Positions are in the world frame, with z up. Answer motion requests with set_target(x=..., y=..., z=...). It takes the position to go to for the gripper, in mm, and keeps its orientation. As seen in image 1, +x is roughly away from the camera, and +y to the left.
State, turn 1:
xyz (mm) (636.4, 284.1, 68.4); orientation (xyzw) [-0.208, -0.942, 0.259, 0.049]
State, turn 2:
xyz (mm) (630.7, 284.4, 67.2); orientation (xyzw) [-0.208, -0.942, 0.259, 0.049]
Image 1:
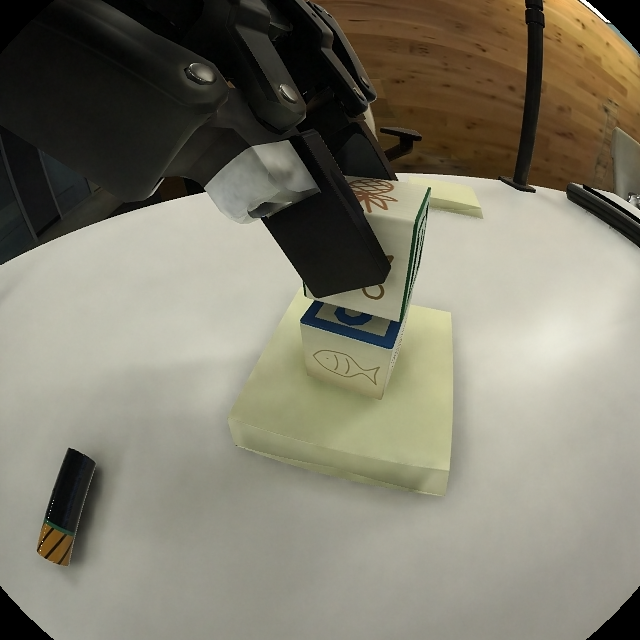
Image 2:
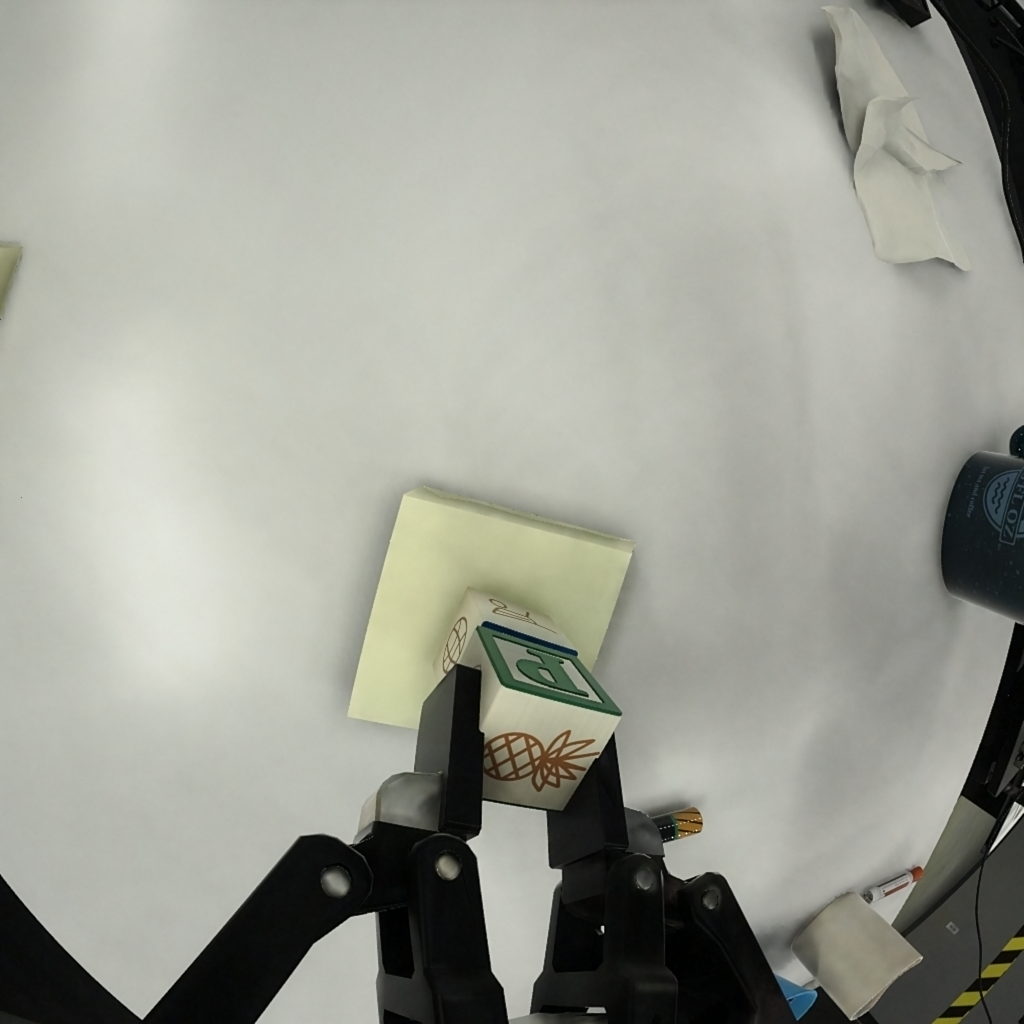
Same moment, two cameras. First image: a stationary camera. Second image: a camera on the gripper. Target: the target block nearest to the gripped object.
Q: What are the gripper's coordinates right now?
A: (630.7, 284.4, 67.2)
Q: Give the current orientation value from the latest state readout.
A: [-0.208, -0.942, 0.259, 0.049]
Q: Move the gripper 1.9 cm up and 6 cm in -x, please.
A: set_target(x=570.7, y=284.4, z=86.2)
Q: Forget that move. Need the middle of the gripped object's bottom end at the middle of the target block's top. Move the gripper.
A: set_target(x=627.5, y=286.5, z=60.8)
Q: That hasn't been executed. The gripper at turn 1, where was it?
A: (636.4, 284.1, 68.4)
